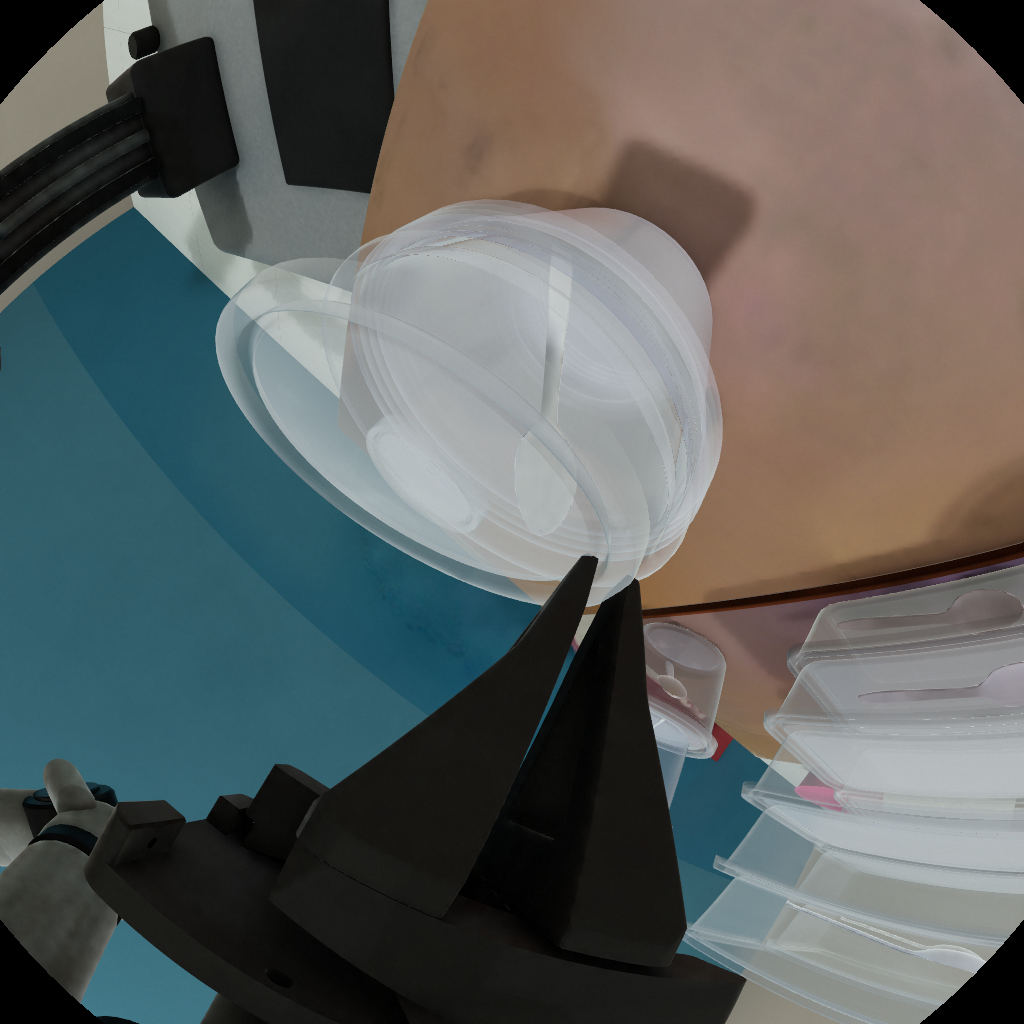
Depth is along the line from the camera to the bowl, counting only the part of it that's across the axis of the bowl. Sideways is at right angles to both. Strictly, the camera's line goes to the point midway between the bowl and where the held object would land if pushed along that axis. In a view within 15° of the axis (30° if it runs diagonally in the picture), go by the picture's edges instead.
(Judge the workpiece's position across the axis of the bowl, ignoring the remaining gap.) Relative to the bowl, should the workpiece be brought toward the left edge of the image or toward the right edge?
It should be brought toward the right edge.

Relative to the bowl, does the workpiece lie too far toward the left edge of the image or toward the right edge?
It lies too far toward the left edge.

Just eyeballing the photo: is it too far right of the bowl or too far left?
It's too far left.

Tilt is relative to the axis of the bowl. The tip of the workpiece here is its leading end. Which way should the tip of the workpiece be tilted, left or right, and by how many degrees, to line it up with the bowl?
Right, 9 degrees

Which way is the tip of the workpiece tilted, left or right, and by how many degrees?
Left, 9 degrees

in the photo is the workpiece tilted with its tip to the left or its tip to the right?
left
